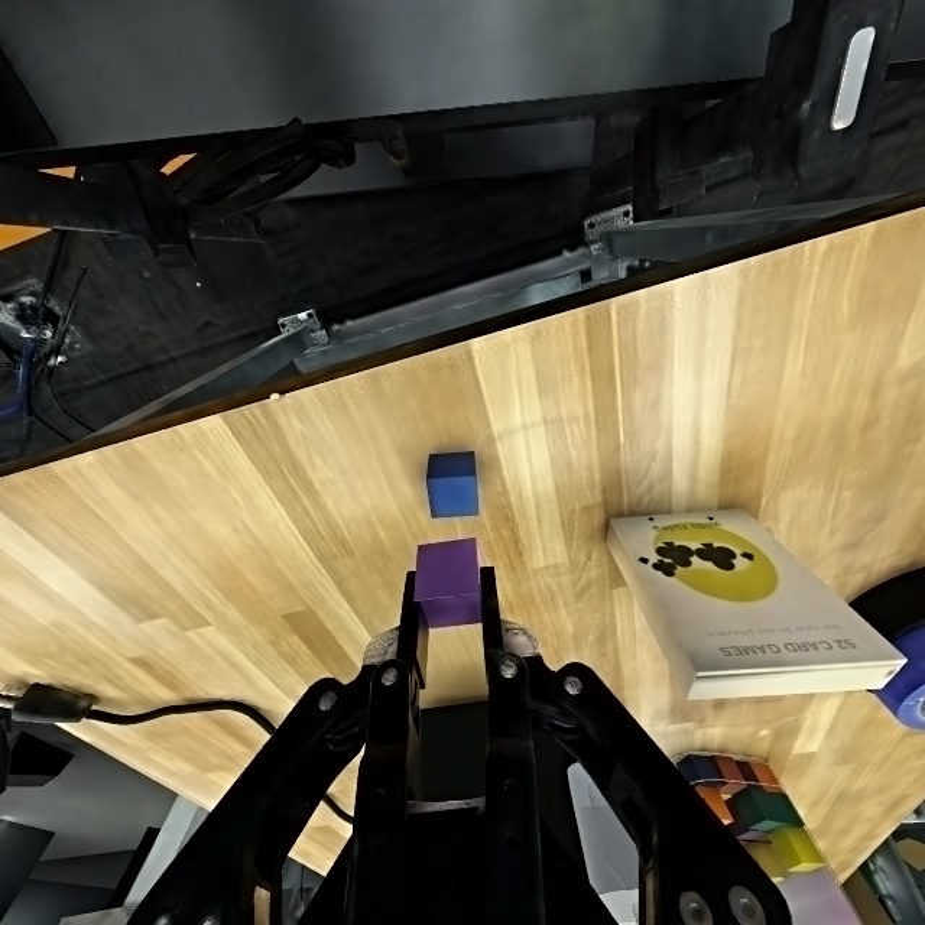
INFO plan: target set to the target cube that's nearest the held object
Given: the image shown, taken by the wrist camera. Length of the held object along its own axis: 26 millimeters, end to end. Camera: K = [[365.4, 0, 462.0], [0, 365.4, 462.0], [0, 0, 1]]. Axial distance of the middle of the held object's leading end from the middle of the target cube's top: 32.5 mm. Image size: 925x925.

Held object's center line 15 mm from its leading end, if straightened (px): (452, 583)
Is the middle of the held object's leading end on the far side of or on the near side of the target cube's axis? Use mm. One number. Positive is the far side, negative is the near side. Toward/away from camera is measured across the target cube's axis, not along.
+8.7
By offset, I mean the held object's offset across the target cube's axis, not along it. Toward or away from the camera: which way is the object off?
Away from the camera
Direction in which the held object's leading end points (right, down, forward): [-0.03, -0.68, 0.73]
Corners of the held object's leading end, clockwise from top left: (417, 544), (475, 536), (484, 568), (431, 575)
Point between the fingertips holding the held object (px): (453, 583)
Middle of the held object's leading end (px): (452, 557)
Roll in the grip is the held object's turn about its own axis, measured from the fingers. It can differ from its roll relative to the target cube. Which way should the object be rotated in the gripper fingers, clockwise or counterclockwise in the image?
Clockwise
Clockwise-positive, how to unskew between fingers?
+6°
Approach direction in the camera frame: [-0.02, -0.51, 0.86]
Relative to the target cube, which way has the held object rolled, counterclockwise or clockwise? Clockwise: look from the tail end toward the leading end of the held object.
Counterclockwise
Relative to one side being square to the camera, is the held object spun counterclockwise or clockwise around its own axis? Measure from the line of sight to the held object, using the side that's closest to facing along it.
Counterclockwise
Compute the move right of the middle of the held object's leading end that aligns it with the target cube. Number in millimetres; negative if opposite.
+0.2
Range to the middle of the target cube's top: 18.8 cm
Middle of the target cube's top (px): (453, 498)
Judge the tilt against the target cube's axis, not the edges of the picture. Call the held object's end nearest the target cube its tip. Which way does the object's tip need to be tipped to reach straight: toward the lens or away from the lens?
Away from the lens, by 12°.
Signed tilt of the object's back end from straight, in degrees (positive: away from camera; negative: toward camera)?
+12°
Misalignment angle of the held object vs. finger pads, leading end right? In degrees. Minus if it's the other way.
0
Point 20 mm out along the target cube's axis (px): (453, 523)
